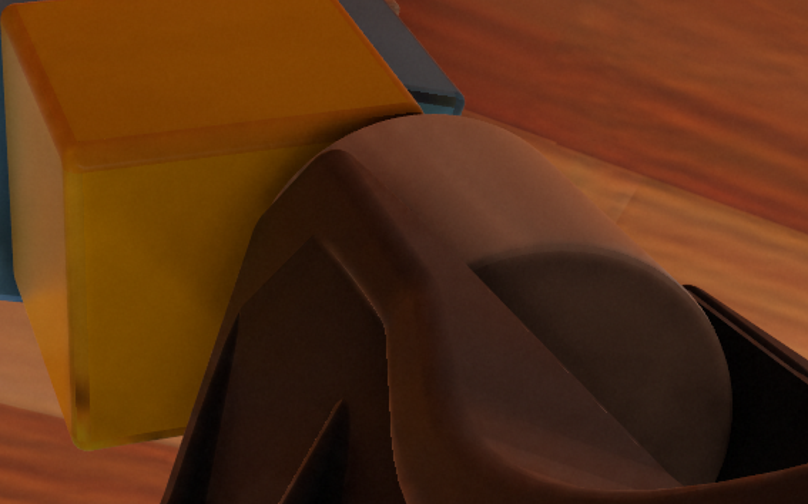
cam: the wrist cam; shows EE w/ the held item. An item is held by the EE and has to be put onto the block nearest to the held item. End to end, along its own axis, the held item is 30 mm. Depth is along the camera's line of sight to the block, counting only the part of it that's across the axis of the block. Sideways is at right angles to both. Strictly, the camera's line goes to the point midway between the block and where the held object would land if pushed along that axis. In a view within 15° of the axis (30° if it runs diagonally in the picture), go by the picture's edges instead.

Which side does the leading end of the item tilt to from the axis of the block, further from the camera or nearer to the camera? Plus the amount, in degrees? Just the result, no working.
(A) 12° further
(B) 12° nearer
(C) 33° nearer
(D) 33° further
A
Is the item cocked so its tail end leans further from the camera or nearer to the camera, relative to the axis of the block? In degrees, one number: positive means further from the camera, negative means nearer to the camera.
-12
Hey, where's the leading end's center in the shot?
(415, 281)
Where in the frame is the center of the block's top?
(249, 289)
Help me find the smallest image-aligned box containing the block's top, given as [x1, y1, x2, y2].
[63, 110, 431, 461]
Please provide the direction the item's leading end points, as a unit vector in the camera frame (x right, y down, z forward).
[-0.22, -0.35, 0.91]
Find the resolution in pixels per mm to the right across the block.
12.2
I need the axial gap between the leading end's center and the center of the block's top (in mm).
4.3
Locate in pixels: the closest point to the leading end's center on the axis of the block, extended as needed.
(264, 317)
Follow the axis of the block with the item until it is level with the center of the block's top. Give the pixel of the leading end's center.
(397, 254)
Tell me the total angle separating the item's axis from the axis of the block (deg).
12
